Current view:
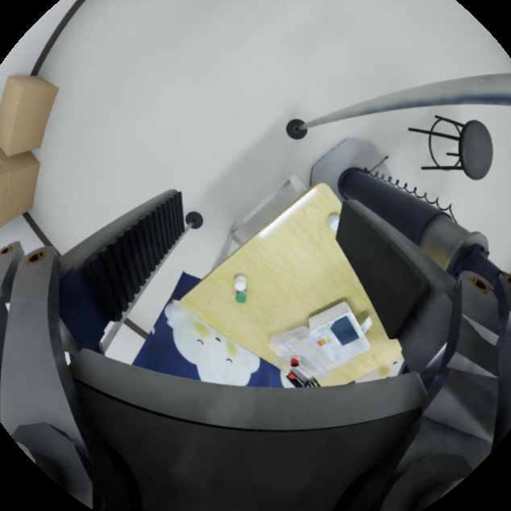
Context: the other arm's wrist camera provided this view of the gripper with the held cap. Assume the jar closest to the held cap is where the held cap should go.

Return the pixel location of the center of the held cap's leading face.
[293, 373]
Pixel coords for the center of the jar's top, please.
[294, 364]
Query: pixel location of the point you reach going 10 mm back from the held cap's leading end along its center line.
[293, 376]
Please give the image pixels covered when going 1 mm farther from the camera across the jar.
0.1
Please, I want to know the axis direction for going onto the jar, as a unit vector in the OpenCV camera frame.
[0.04, -0.46, 0.89]
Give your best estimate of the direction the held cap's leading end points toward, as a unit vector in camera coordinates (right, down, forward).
[0.03, -0.41, 0.91]
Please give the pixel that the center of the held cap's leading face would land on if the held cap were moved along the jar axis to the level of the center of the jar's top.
[292, 367]
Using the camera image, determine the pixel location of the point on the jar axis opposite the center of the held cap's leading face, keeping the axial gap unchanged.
[295, 371]
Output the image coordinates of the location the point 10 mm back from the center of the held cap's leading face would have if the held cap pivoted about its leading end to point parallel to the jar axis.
[293, 376]
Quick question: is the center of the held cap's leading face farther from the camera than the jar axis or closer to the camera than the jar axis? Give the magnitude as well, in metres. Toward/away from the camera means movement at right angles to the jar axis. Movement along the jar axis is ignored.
Unclear from this view: probably between 0.007 m farther and 0.035 m farther. A closer look or another angle would help.
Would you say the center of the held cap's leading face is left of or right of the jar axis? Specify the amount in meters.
Unclear from this view: probably between 0.009 m left and 0.005 m right. I'd look again from closer, or from another side.
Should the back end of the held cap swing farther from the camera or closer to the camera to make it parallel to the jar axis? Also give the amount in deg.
Can't tell exactly from this view: probably between 21° closer and 8° farther. A closer look or another angle would help.
